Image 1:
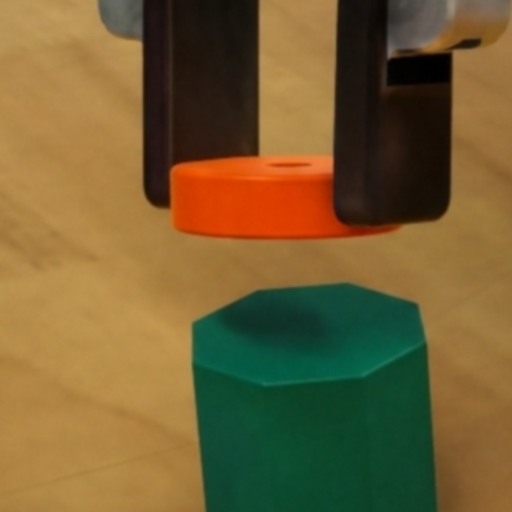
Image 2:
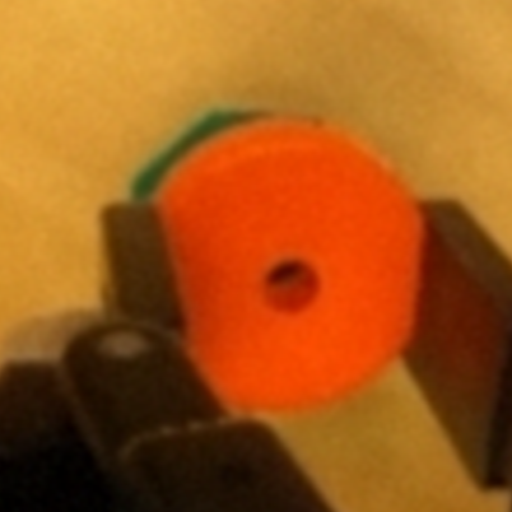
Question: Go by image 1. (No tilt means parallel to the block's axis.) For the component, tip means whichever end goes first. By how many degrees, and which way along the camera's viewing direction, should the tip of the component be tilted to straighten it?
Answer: 16° away from the camera
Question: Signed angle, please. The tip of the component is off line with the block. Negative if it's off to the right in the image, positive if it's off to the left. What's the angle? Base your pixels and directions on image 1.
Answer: 4°
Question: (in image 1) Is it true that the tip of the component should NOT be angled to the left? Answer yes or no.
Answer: yes
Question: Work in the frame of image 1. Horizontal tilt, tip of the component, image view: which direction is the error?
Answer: Left
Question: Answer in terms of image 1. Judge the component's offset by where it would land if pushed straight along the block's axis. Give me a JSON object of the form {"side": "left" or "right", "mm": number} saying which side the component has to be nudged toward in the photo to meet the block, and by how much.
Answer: {"side": "right", "mm": 2}
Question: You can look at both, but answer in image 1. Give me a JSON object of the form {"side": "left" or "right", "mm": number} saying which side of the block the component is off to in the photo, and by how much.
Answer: {"side": "left", "mm": 2}
